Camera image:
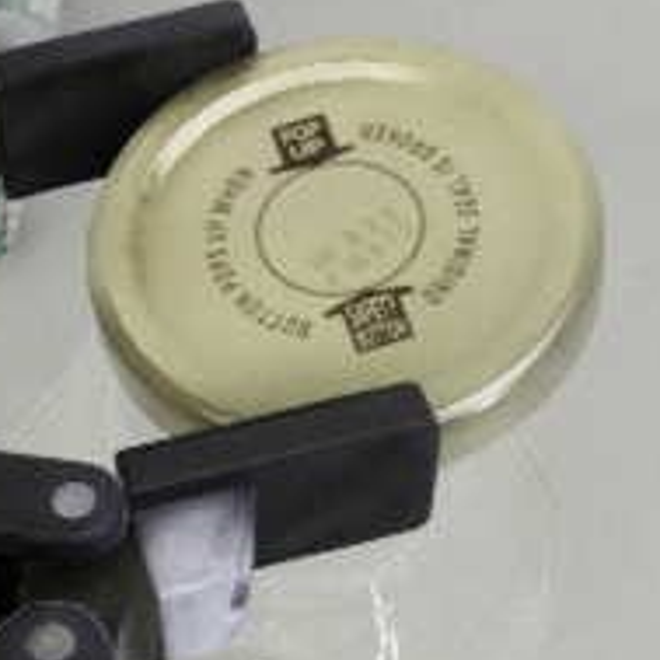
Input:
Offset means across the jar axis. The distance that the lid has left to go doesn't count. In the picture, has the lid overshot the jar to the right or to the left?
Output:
It has overshot to the right.

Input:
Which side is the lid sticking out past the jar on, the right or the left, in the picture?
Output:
right

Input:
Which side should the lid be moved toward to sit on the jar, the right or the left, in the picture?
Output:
left

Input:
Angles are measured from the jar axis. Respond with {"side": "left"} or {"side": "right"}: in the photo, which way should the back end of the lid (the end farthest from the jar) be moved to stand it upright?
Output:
{"side": "right"}

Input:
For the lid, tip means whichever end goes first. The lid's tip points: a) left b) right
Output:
b

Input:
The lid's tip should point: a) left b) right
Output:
a

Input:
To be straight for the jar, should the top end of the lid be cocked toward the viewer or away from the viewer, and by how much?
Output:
Away from the viewer, 5°

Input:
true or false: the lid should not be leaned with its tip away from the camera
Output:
true

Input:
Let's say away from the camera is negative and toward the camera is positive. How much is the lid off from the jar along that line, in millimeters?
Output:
-6.7 mm

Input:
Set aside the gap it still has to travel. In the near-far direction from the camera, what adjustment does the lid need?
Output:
Move it nearer the camera.

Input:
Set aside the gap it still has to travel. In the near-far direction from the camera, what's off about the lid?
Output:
It's too far from the camera.
